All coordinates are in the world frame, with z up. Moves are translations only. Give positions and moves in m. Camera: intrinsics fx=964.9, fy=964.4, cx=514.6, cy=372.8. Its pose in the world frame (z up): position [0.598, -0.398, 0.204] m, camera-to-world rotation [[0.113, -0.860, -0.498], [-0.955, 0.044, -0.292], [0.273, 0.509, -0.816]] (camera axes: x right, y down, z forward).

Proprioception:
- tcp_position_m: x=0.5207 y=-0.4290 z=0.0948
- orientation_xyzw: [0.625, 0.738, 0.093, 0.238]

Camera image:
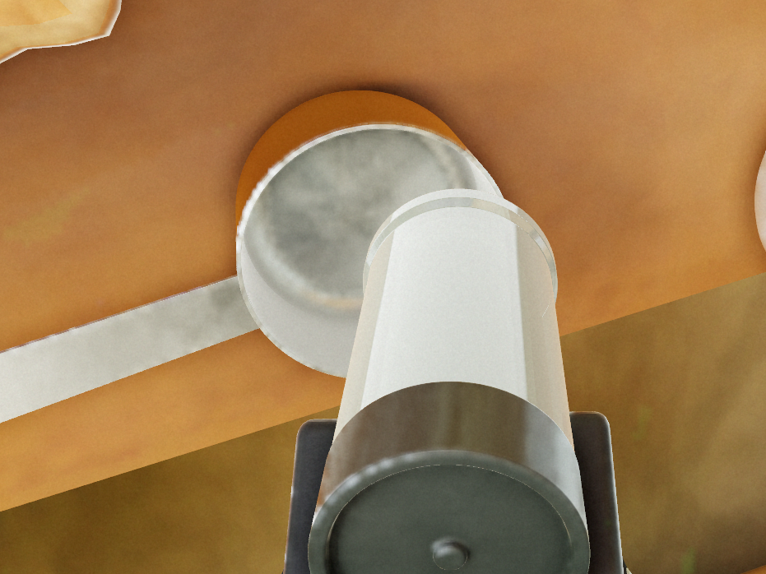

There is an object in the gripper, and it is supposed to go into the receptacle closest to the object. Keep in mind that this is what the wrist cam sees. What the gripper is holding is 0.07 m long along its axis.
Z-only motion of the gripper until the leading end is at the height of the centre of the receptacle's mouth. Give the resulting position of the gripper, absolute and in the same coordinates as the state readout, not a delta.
x=0.5207 y=-0.4290 z=0.0693
